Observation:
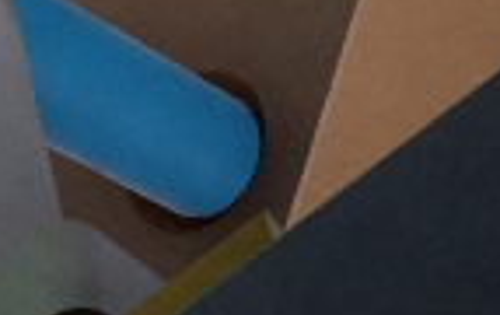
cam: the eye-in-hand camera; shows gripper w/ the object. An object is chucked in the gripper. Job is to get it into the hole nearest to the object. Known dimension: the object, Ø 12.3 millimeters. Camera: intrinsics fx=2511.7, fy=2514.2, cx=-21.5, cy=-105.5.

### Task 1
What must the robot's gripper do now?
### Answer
Shift the object 3.1 mm away from the viewer. Then slide it straight in.
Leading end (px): (208, 157)
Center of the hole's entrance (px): (194, 151)
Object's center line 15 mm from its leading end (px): (113, 105)
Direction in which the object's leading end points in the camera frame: [0.64, 0.39, 0.66]
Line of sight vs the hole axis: 44 degrees
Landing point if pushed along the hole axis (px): (215, 161)
